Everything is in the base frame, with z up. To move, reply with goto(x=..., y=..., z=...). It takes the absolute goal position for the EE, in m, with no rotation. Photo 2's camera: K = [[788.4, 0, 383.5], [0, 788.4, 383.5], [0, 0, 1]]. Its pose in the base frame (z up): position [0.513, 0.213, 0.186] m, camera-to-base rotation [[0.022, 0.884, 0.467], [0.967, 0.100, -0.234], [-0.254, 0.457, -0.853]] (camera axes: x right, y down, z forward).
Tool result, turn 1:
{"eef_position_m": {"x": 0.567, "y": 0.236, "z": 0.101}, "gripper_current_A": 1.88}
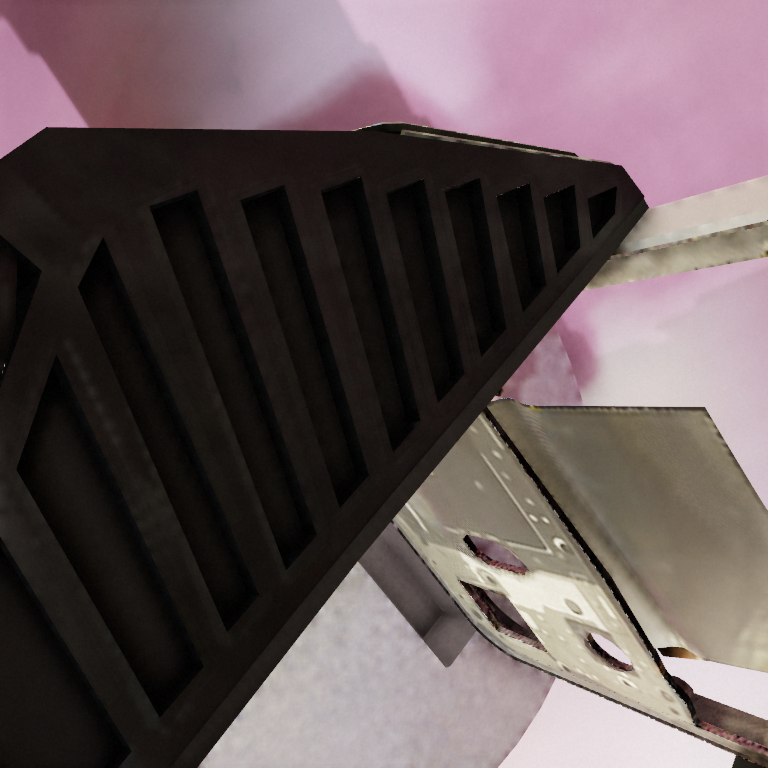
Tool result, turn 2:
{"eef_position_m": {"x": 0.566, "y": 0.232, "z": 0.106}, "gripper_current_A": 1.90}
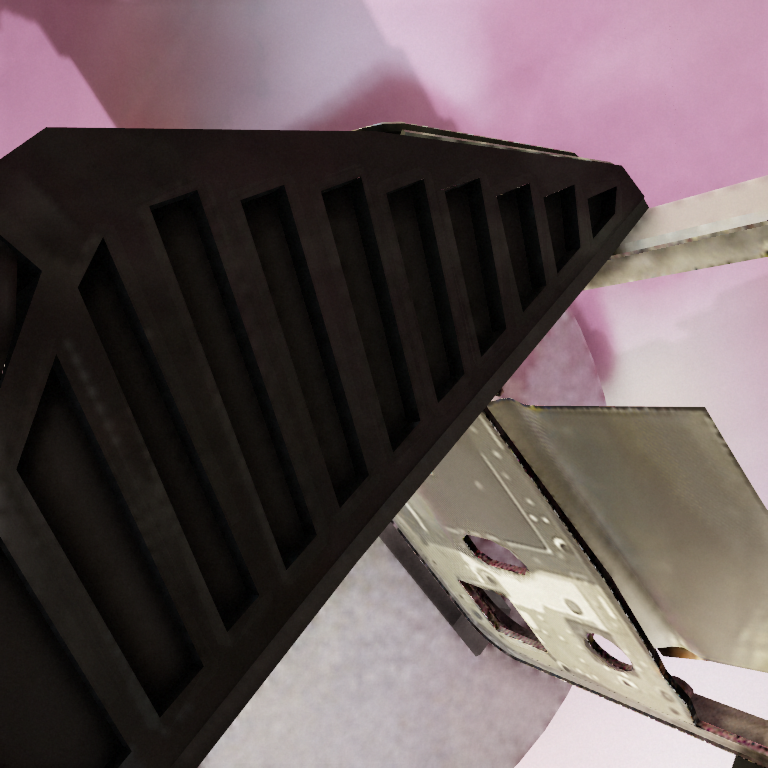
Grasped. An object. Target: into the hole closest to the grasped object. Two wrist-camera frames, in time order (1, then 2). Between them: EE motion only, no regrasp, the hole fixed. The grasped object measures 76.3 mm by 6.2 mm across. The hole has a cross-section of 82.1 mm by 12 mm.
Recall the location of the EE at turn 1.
{"x": 0.567, "y": 0.236, "z": 0.101}
